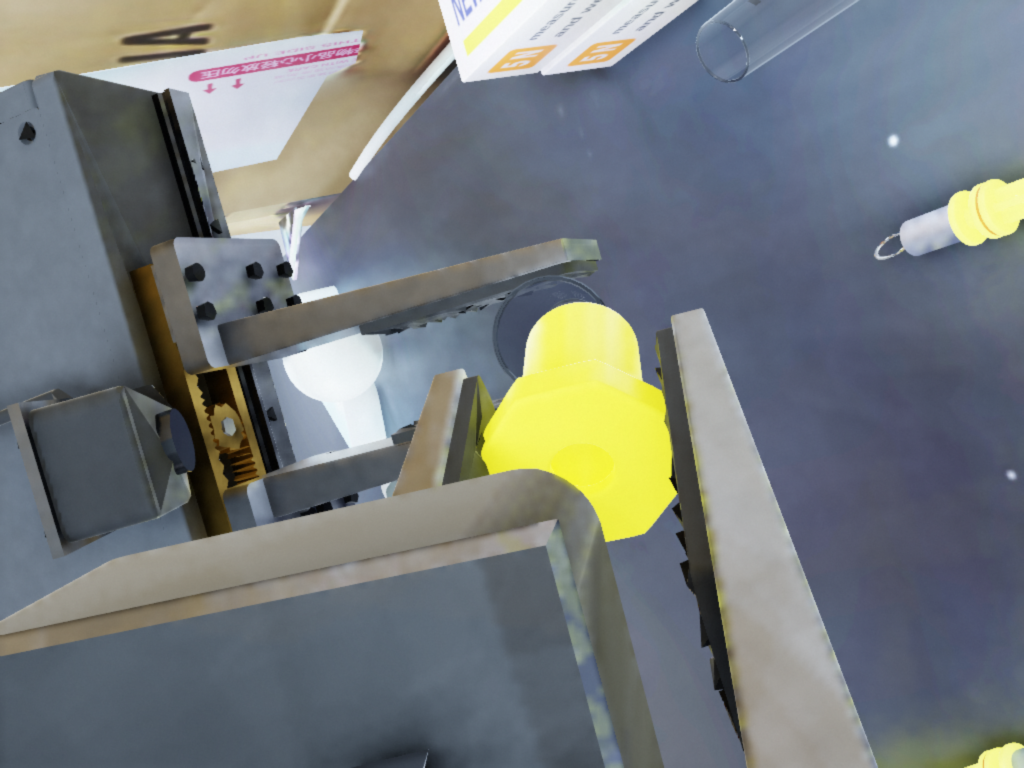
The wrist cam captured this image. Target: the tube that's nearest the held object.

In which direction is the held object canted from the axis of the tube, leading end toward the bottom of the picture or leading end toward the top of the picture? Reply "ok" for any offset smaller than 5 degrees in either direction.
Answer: Up

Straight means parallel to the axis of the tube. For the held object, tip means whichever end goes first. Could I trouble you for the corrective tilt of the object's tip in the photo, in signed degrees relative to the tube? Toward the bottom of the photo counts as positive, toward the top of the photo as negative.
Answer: +28°

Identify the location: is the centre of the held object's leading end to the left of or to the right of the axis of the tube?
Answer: Right

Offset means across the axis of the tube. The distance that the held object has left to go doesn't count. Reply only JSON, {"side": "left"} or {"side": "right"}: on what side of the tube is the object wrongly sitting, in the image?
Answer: {"side": "right"}

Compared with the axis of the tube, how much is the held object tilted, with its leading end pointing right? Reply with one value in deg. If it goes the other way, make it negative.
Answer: -1

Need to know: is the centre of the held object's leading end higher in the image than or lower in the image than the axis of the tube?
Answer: Lower

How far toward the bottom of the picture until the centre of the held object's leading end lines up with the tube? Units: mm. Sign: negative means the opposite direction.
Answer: -1.9
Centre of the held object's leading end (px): (581, 350)
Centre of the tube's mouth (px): (552, 336)
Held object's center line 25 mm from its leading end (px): (582, 453)
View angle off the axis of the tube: 3 degrees
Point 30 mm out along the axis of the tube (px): (541, 339)
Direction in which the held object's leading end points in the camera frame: [0.06, -0.53, 0.85]

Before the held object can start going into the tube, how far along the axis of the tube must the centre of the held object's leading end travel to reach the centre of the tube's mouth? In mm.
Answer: Can't tell exactly from nearly end-on: roughly 4 to 19 mm. A look from the side would help.
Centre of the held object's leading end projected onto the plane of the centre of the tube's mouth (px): (582, 348)
